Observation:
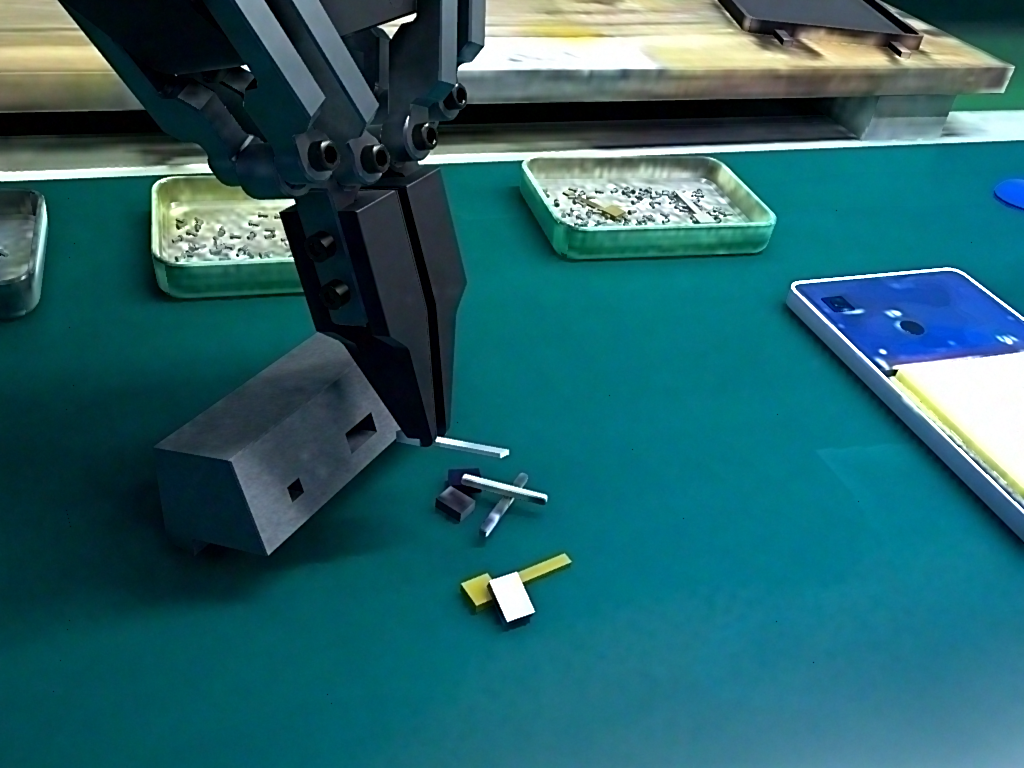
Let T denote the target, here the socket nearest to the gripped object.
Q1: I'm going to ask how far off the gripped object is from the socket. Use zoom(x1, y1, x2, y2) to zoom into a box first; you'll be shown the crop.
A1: zoom(300, 290, 560, 550)
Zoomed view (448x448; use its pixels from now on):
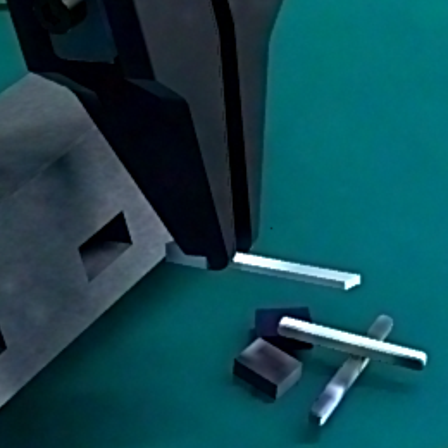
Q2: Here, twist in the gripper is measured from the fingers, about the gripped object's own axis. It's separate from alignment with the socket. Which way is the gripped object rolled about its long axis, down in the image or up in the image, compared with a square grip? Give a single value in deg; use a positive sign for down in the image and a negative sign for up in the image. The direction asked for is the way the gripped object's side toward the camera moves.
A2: -16
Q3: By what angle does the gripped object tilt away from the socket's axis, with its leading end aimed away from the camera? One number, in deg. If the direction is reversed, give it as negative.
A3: 3
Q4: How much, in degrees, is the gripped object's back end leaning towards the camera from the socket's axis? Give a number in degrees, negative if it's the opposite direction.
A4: 3
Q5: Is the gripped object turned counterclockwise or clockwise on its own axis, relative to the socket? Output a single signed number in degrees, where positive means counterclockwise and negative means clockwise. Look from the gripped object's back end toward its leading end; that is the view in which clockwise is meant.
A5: -16
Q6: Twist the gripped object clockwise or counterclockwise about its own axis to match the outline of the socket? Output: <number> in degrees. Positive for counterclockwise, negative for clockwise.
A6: 16
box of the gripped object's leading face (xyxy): [165, 230, 200, 261]
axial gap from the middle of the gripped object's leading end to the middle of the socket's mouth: 12.0 mm
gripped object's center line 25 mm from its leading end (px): (332, 273)
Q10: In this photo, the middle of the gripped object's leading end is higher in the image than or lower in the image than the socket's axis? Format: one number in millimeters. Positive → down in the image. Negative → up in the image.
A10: -1.5
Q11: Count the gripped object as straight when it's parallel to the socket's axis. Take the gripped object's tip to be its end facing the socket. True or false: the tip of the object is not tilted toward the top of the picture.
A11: False
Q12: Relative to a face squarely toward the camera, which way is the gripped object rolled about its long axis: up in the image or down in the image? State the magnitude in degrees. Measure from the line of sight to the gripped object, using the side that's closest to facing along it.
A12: down, 22 deg
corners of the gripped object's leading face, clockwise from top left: (165, 243), (199, 230), (200, 247), (166, 261)
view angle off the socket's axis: 50 deg
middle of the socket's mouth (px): (105, 246)
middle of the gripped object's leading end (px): (182, 245)
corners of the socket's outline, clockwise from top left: (77, 247), (122, 209), (132, 244), (89, 283)
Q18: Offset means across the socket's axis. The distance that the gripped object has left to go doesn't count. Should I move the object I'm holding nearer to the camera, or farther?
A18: I should move it nearer.
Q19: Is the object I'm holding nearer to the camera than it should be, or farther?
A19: It's farther than it should be.
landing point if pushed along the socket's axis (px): (114, 236)
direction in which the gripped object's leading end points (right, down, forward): [-0.82, -0.11, 0.56]
